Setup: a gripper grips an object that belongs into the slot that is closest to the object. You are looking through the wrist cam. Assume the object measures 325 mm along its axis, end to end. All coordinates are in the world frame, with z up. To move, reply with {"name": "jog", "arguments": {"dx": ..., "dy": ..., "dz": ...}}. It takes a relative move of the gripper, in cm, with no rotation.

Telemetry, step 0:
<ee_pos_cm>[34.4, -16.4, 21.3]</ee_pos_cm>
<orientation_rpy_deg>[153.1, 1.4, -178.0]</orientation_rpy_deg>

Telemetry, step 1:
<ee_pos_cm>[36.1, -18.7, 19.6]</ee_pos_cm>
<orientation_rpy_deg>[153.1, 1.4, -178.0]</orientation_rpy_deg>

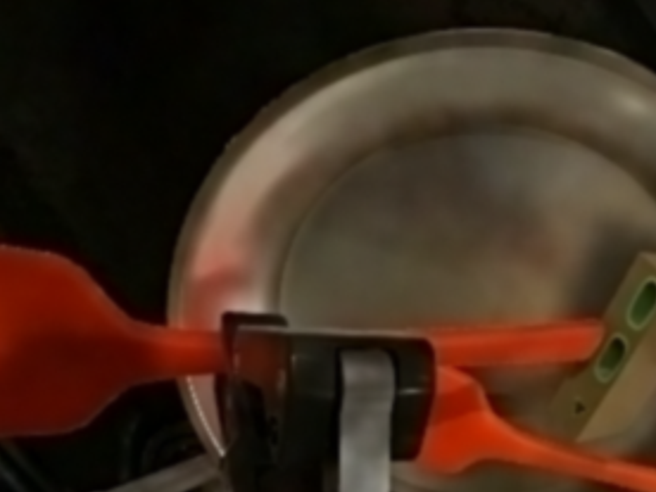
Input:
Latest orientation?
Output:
[153.1, 1.4, -178.0]
